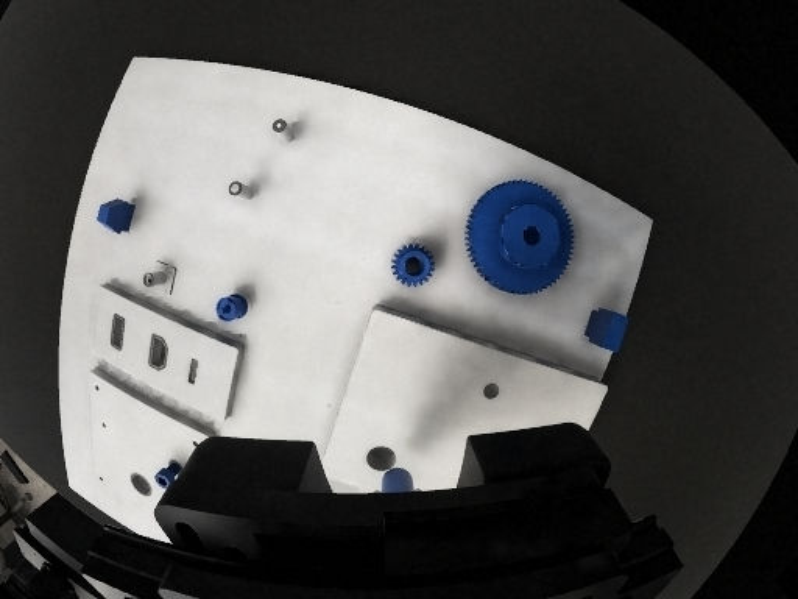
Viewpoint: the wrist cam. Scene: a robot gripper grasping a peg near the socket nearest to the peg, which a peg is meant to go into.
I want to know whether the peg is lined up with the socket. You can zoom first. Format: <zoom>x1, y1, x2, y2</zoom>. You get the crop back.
<zoom>320, 390, 480, 550</zoom>
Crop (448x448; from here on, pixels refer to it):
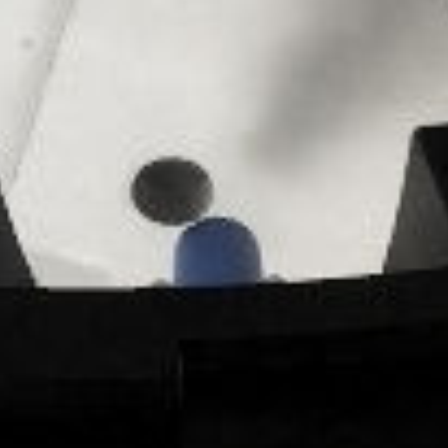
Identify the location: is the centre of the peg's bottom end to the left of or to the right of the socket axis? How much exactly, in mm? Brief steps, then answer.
Leading end at (217, 254), socket at (172, 192)
Gap along the axis ≈ 22.2 mm
Pushed straight in, it lands at (215, 192)
Its miss has a component of 42.3 px to the right
Scale that way ≈ 4.91 px/mm
Offset = 42.3 / 4.91 = 8.6 mm
Answer: Right, 8.6 mm
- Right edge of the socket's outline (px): (214, 192)
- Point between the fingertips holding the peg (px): (214, 298)
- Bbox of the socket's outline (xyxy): [131, 158, 213, 225]
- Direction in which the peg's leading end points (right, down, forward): [-0.02, 0.12, 0.99]
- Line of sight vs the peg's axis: 22°
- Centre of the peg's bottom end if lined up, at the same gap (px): (170, 254)
